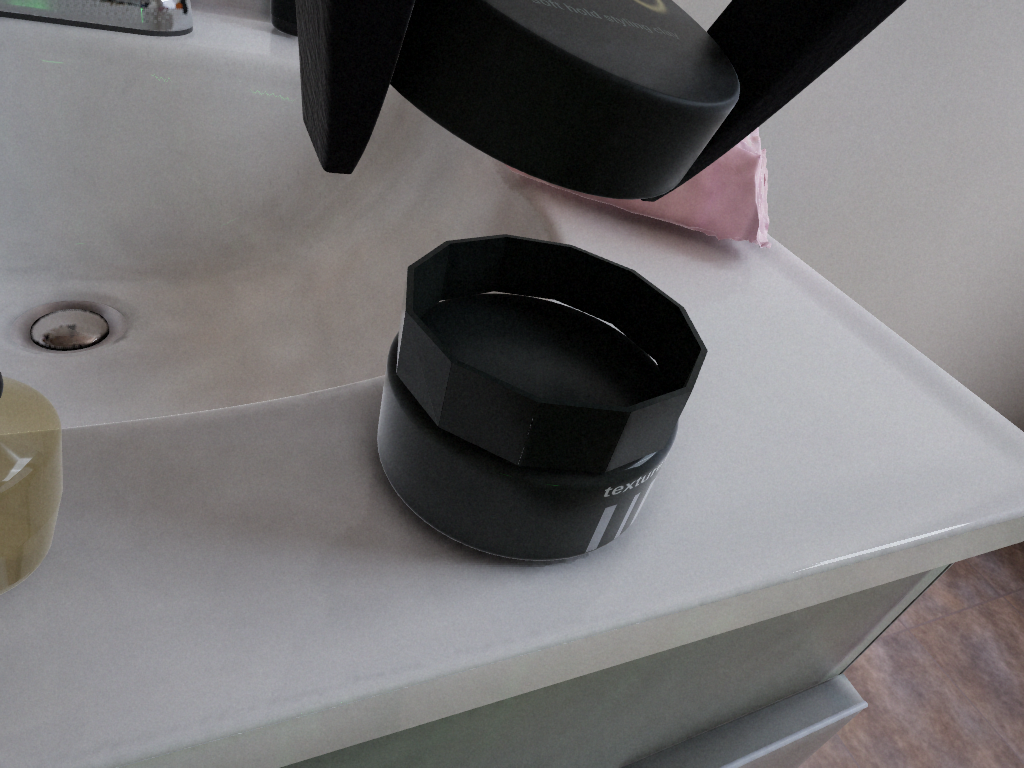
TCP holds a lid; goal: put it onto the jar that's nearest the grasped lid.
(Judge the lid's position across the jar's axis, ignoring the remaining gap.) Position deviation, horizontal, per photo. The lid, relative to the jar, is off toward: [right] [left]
Left

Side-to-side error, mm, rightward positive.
-18.2 mm

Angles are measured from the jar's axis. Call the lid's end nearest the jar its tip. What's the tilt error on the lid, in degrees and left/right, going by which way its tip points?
13° left

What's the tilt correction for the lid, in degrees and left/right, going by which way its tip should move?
13° right

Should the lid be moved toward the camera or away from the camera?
toward the camera

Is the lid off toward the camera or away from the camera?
away from the camera

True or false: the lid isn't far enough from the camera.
False

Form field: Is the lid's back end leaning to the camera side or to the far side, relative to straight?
The back end leans 7° to the camera side.

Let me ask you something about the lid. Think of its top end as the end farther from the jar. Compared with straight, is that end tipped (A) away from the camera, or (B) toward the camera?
B

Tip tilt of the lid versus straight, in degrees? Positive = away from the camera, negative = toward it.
+7°
